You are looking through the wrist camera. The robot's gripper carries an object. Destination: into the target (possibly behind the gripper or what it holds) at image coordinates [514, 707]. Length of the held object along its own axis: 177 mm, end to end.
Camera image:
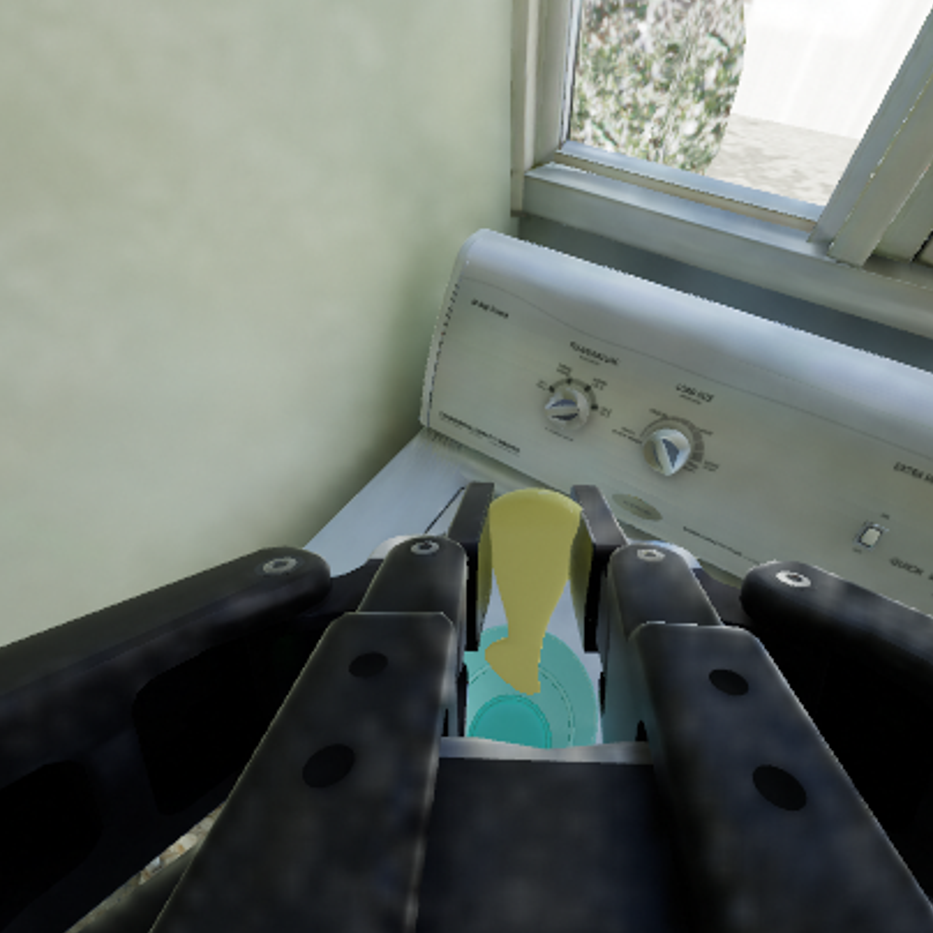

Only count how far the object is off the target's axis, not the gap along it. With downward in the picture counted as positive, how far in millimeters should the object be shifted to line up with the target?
+5.7 mm
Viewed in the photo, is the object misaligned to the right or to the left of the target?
Right
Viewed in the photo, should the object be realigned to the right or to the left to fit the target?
Left
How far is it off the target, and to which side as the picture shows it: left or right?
7.0 mm to the right
